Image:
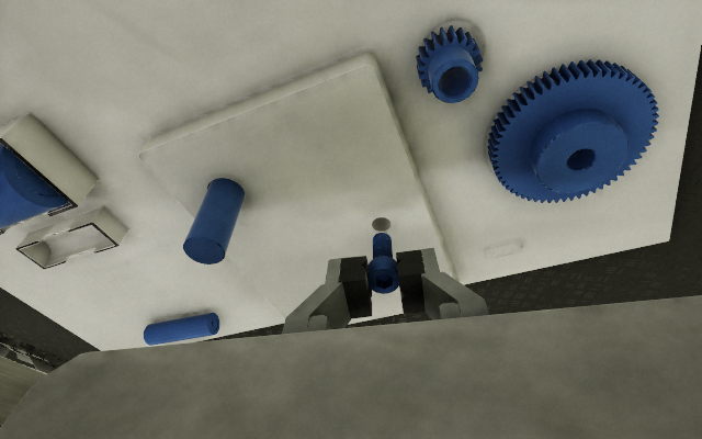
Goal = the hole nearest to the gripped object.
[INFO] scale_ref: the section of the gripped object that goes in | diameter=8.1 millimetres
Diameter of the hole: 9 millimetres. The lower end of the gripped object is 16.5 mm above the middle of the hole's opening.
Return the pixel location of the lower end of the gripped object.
[381, 239]
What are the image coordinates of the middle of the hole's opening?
[381, 224]
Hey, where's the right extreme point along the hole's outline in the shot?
[390, 224]
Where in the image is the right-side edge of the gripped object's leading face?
[391, 239]
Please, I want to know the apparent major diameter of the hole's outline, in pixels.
19 px
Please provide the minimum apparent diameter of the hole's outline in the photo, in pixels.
14 px
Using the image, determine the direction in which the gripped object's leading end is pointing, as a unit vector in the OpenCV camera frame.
[0.04, -0.52, 0.85]
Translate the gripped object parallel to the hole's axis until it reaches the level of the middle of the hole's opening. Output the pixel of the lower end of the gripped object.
[381, 213]
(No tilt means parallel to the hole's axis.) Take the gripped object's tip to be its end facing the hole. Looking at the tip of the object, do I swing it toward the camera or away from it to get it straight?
Toward
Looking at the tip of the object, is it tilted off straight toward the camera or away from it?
Away
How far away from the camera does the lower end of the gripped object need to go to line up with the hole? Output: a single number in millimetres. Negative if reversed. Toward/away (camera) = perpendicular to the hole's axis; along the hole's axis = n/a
7.0
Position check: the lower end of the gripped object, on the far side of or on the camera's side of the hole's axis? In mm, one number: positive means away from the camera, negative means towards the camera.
-7.0
